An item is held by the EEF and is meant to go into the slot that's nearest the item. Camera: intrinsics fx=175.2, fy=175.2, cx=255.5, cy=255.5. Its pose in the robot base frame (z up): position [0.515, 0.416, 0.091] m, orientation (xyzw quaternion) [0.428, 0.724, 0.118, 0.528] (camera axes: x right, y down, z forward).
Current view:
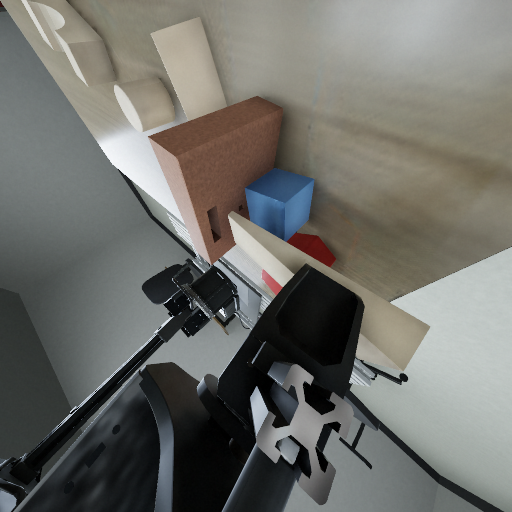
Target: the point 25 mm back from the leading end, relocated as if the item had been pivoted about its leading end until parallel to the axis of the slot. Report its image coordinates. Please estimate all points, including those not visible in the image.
(267, 254)
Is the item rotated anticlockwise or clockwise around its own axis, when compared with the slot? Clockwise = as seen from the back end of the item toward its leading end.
Anticlockwise
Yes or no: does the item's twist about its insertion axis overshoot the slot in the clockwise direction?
No
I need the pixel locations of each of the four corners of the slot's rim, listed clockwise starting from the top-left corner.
(206, 211), (216, 205), (221, 237), (214, 243)
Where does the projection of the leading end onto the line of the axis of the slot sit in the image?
(228, 237)
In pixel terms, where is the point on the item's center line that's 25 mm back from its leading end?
(267, 254)
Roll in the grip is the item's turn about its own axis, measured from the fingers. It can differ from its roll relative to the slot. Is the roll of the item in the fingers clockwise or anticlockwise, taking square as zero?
Anticlockwise
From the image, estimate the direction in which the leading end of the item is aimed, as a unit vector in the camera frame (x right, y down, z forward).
[-0.76, -0.60, 0.27]
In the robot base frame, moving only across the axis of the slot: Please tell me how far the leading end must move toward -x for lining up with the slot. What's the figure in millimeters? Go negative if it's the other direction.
-4.3
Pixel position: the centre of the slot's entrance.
(215, 226)
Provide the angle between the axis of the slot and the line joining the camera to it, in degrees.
57.6°
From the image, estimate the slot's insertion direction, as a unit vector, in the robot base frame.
[0.00, -1.00, 0.00]
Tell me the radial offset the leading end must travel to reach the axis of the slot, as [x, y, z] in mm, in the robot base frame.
[4.3, 0.0, 4.4]
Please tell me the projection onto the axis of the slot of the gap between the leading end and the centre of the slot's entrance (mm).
11.3 mm
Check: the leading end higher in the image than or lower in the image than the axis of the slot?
Higher
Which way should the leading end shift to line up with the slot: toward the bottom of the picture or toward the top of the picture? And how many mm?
Down, 5.9 mm
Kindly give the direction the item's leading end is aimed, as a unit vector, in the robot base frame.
[0.00, -1.00, 0.02]
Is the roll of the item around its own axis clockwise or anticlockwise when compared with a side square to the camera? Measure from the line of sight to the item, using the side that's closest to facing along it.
Clockwise
